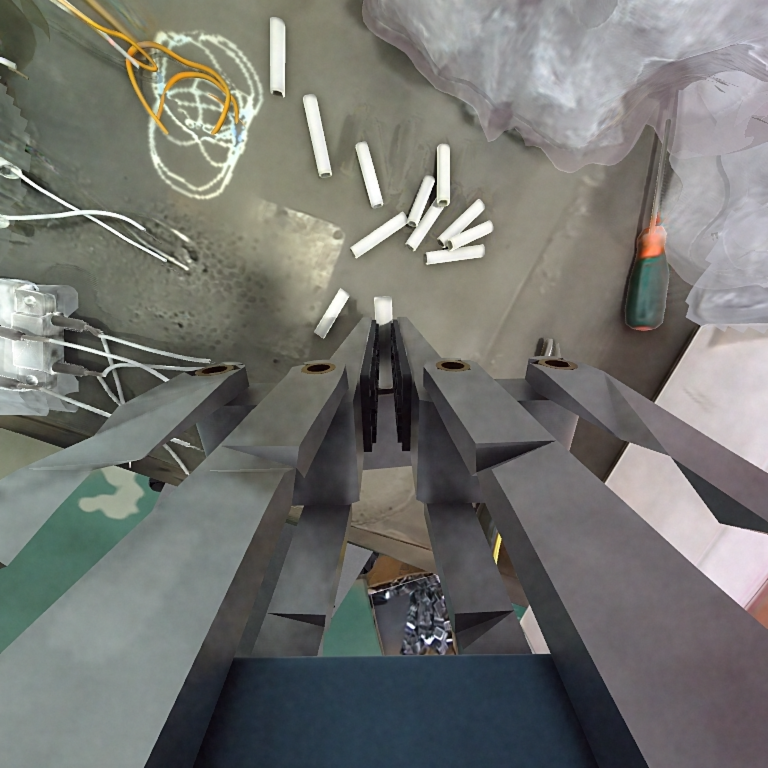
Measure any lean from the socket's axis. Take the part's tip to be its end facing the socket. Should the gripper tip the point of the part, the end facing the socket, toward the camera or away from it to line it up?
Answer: Toward the camera
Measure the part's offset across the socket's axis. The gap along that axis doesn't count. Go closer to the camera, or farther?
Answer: Farther.
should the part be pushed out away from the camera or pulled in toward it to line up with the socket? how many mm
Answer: pushed out away from the camera, 4.2 mm
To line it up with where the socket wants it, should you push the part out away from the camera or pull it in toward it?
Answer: Push out
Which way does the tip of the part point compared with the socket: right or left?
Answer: Left
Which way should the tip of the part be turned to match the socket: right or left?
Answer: Right
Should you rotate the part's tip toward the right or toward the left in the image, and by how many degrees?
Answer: Toward the right, 3°
